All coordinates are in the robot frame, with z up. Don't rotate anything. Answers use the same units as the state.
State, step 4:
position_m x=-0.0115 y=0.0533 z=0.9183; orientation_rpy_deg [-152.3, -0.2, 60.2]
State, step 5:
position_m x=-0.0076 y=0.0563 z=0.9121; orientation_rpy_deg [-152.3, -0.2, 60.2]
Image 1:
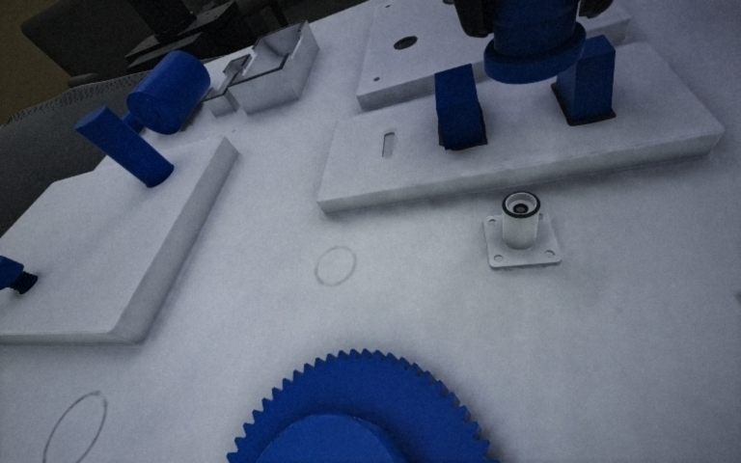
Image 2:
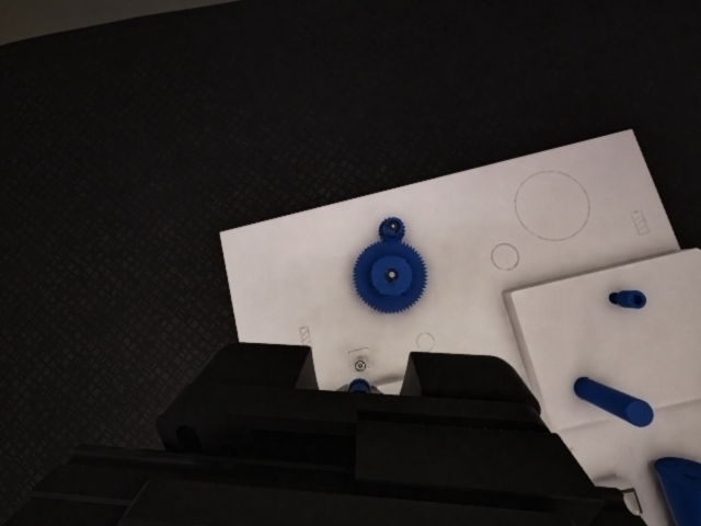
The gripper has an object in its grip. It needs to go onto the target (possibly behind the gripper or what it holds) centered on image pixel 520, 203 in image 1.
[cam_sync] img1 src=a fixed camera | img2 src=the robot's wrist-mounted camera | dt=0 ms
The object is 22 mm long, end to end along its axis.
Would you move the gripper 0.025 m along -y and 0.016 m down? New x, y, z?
x=-0.0076 y=0.0313 z=0.8961
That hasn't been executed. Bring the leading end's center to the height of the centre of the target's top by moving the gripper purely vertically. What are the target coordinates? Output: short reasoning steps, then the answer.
Now at x=-0.0076 y=0.0563 z=0.9121
Move by x=0.0000 y=0.0000 z=-0.0328
x: -0.0076 + 0.0000 = -0.0076
y: 0.0563 + 0.0000 = 0.0563
z: 0.9121 - 0.0328 = 0.8793
=> x=-0.0076 y=0.0563 z=0.8793
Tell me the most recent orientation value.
[-152.3, -0.2, 60.2]
